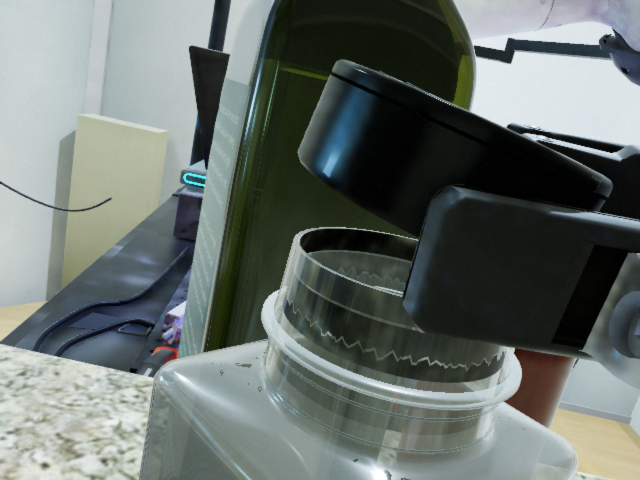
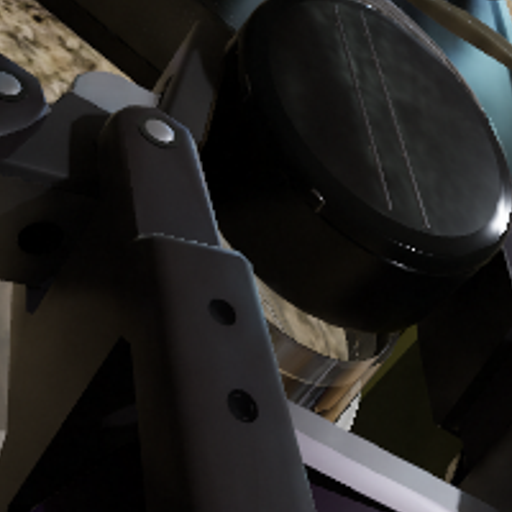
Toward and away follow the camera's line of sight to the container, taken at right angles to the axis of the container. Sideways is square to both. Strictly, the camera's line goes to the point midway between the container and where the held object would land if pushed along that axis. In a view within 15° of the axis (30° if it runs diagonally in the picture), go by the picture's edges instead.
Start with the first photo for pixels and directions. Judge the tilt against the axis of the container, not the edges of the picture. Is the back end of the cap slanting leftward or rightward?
It slants rightward.
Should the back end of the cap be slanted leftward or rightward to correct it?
It should be slanted leftward.
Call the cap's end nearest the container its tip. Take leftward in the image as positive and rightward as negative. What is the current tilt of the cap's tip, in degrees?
12°
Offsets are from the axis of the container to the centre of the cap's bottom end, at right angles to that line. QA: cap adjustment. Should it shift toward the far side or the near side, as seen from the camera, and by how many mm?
Far side, 3.4 mm
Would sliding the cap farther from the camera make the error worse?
No
